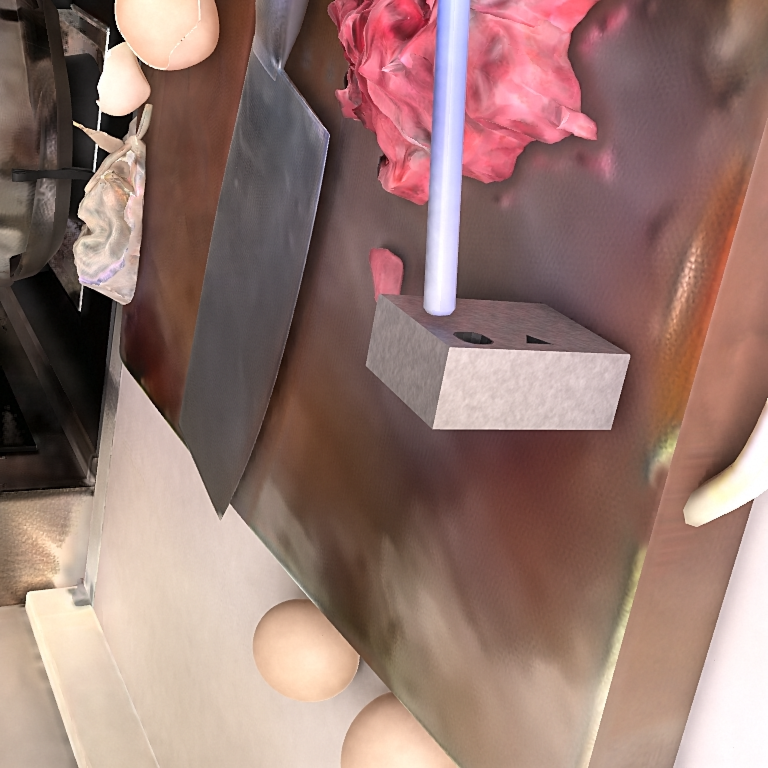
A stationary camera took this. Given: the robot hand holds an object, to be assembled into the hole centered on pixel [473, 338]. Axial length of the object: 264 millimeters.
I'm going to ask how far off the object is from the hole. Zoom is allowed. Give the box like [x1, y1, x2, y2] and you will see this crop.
[340, 170, 550, 380]
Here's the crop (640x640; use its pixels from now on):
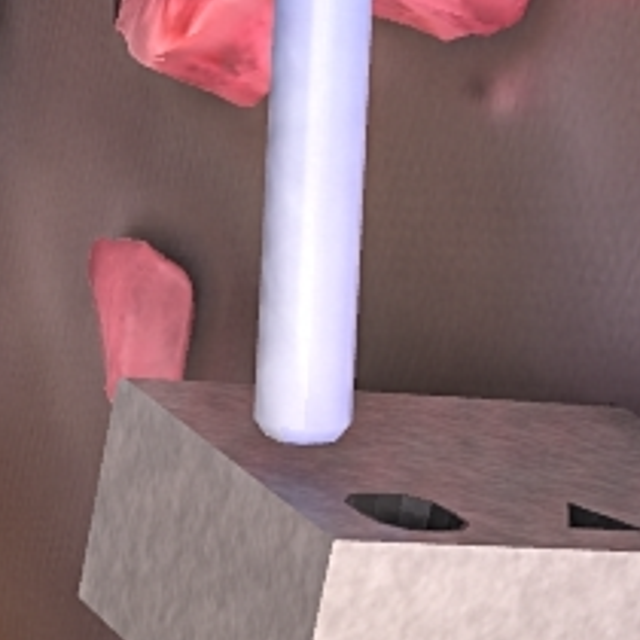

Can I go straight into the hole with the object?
No. Tilt the object's tail end 9° right and 4° towards the camera, pivoting on its leading end. Move the object 9.1 mm right and 4.6 mm towards the camera. Then push it straight in.

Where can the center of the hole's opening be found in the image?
(406, 512)

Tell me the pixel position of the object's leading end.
(302, 437)

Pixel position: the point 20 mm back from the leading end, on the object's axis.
(314, 180)

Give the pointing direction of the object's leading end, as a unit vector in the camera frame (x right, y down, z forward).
[-0.03, 0.97, 0.26]

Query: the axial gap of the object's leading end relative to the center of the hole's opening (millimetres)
3.0

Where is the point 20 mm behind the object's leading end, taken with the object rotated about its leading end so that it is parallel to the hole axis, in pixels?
(352, 187)

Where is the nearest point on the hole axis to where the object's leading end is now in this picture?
(414, 475)

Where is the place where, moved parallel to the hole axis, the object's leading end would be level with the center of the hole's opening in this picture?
(294, 473)

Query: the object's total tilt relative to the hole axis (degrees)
9
